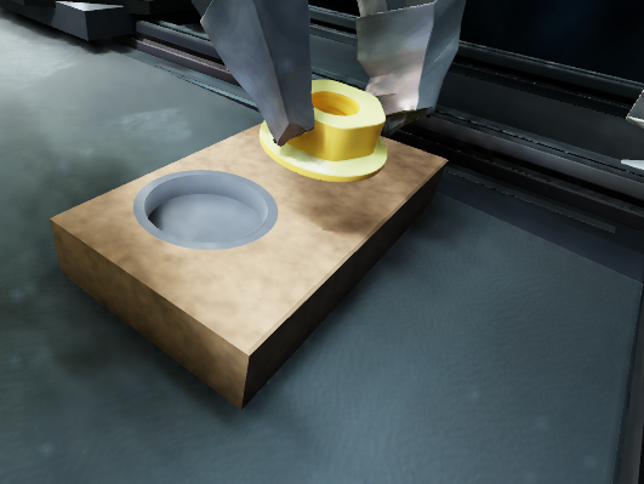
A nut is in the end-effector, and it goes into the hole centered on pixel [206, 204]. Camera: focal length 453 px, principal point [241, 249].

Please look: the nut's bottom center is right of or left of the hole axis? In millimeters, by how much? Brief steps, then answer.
Bottom at [321, 146], hole at [206, 204]
Gap along the axis ≈ 24.9 mm
Pushed straight in, it lands at [306, 221]
Its miss has a component of 100.7 px right
Scale that way ≈ 3.24 px/mm
Offset = 100.7 / 3.24 = 31.1 mm
=> 31.1 mm right
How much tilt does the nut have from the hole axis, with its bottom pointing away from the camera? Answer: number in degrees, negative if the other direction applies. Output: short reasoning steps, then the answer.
If it were straight, the nut would be seen about 66° from end-on
It's seen about 62° from end-on
Its top leans 66 - 62 = 4° closer to the camera, so its bottom points farther from the camera
=> 4
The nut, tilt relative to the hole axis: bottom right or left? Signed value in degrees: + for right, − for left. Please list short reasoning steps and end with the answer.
Bottom at [321, 146]
10 mm back along its center line: [331, 112]
If it were straight, that would be at [329, 110]
The difference has a component of 2.1 px right
At about 3.89 px/mm, that's 2.1 / 3.89 = 0.5 mm
Its top leans asin(0.5 / 10) = 3° that way, so its bottom points left
=> -3
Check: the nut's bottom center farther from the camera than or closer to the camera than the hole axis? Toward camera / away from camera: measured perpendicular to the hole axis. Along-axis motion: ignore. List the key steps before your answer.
Bottom at [321, 146], hole at [206, 204]
Gap along the axis ≈ 24.9 mm
Pushed straight in, it lands at [306, 221]
Its miss has a component of 4.6 px closer to the camera
Scale that way ≈ 1.79 px/mm
Offset = 4.6 / 1.79 = 2.6 mm
=> closer
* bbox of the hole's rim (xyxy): [144, 174, 267, 242]
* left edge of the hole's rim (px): [146, 197]
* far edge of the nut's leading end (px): [320, 117]
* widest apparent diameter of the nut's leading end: 129 px
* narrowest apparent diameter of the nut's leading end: 63 px
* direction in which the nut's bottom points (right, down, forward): [-0.13, 0.72, 0.68]
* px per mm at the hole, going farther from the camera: 1.8
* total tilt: 6°
